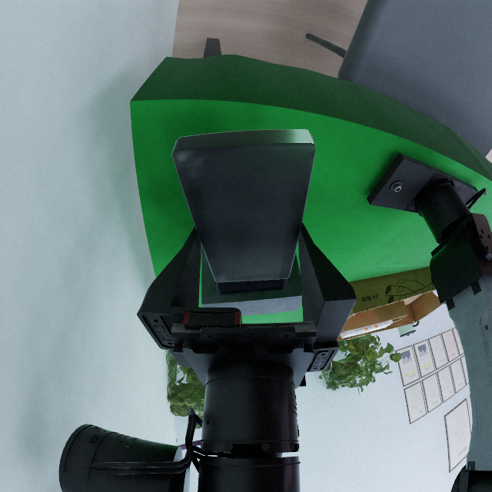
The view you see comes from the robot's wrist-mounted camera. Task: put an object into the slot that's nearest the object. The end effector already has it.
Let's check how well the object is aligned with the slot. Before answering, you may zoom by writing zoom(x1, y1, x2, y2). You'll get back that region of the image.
zoom(160, 110, 420, 370)
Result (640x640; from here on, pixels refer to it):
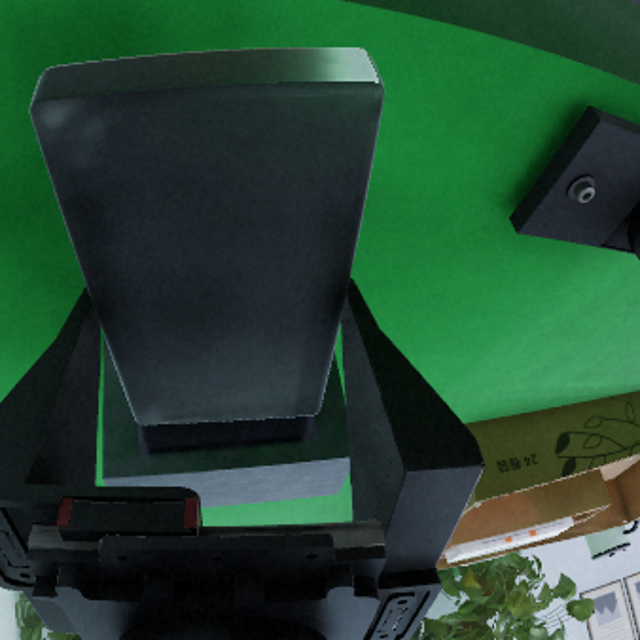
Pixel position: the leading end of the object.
[227, 404]
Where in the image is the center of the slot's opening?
[226, 428]
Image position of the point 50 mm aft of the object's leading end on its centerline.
[223, 341]
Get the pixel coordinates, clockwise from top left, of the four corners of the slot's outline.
[138, 415], [311, 401], [317, 439], [139, 455]
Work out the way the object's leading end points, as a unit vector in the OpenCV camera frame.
[0.05, 0.55, 0.84]
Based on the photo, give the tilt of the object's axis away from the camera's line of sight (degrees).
27 degrees
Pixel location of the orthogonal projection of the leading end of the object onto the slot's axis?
[226, 410]
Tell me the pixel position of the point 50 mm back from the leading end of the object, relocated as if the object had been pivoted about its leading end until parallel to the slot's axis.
[226, 341]
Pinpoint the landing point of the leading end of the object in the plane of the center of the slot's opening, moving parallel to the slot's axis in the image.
[227, 421]
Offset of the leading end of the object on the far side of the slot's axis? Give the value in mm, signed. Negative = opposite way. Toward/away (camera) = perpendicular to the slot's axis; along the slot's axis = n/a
3.3
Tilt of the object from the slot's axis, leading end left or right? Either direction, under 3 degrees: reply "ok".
ok
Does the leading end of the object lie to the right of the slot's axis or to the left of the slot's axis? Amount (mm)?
right, 0.2 mm
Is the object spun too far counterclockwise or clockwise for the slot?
Clockwise
